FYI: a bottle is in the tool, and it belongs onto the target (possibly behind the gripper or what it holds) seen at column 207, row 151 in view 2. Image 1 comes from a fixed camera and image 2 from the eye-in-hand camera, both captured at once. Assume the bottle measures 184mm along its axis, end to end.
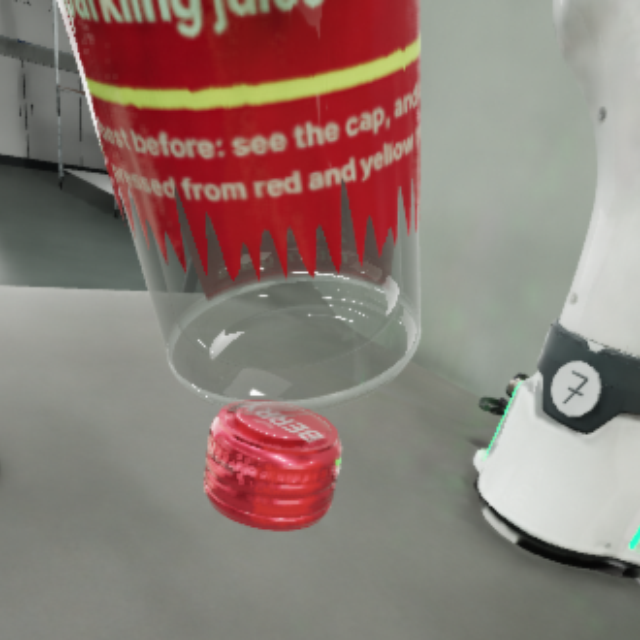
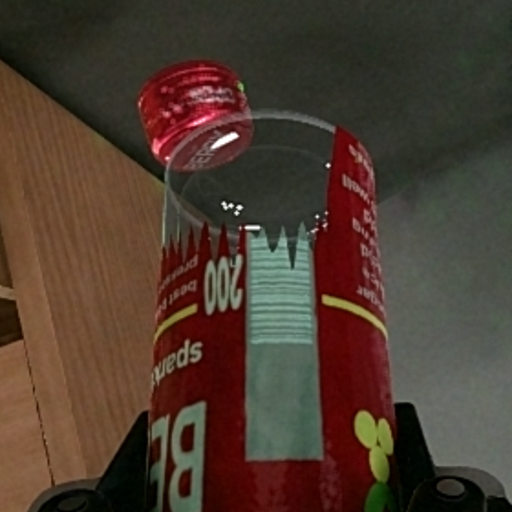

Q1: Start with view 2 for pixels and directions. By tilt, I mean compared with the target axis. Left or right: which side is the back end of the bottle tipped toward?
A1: Left

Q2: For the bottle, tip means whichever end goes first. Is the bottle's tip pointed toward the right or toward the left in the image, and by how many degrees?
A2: Toward the right, 14°

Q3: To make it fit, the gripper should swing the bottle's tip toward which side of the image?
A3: Left

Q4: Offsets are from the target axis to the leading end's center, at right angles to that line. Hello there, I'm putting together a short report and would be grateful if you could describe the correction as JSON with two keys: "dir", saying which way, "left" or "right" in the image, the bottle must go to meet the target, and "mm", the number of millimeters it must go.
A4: {"dir": "left", "mm": 14.3}

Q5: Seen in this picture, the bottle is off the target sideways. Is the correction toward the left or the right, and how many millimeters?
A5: Toward the left, 14.3 mm

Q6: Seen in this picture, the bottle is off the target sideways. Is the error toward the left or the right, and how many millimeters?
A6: Toward the right, 14.3 mm

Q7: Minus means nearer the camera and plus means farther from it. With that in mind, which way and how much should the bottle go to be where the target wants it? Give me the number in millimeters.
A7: -1.6 mm

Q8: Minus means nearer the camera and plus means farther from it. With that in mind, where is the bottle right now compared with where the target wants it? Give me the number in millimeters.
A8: +1.6 mm

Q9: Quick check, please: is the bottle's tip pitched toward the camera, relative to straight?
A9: No
